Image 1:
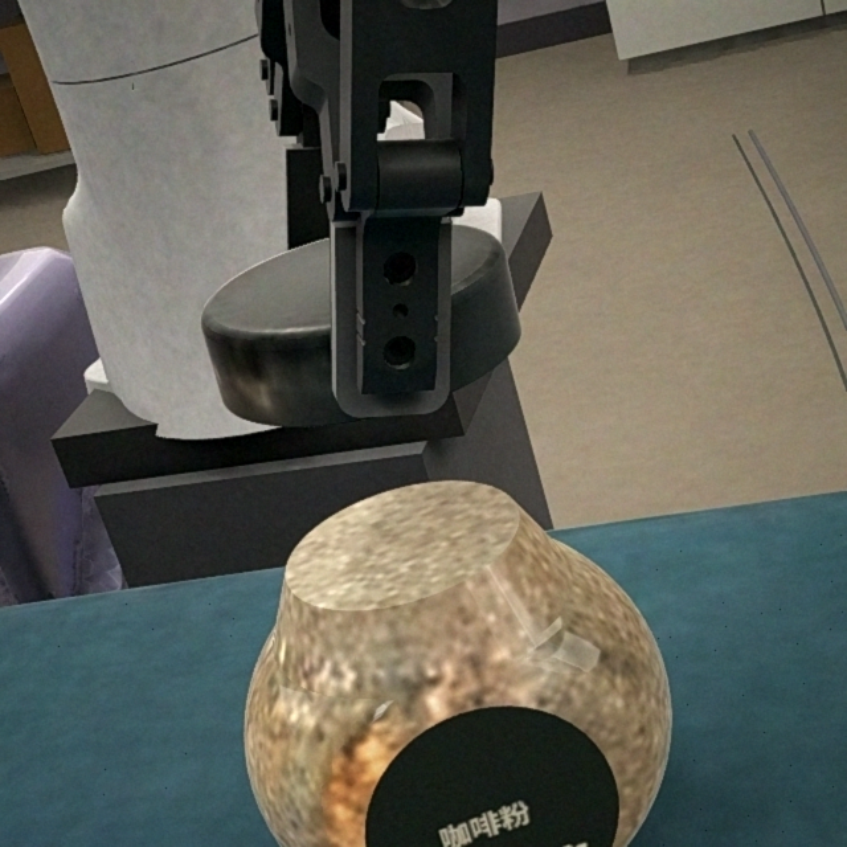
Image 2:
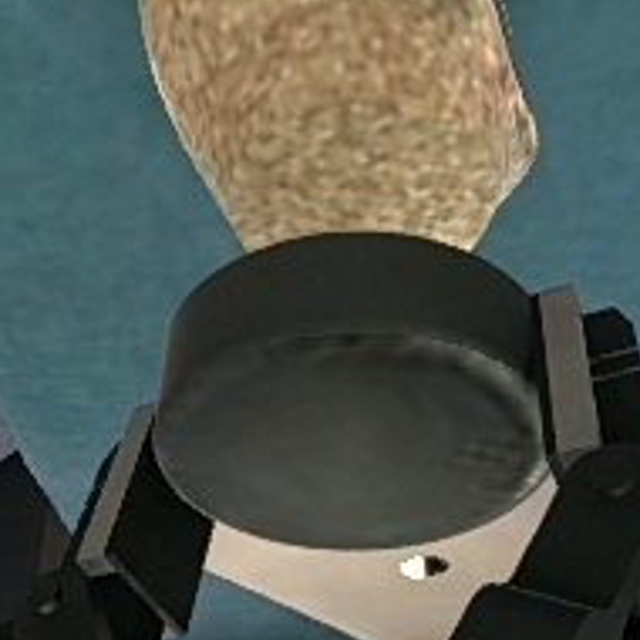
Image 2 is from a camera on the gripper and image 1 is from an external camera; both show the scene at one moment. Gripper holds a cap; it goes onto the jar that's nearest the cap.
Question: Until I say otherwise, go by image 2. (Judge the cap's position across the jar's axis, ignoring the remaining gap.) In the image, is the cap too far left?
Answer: Yes
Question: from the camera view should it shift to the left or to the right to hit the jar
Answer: to the right
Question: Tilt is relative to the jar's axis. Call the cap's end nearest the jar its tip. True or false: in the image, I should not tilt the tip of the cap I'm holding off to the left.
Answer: False
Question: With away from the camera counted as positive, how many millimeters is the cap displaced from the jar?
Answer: -5 mm
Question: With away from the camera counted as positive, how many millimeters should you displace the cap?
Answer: 5 mm
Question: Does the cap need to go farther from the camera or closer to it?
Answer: Farther from the camera, by 5 mm.
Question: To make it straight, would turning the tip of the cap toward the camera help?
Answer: Yes
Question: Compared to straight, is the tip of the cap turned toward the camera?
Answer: No
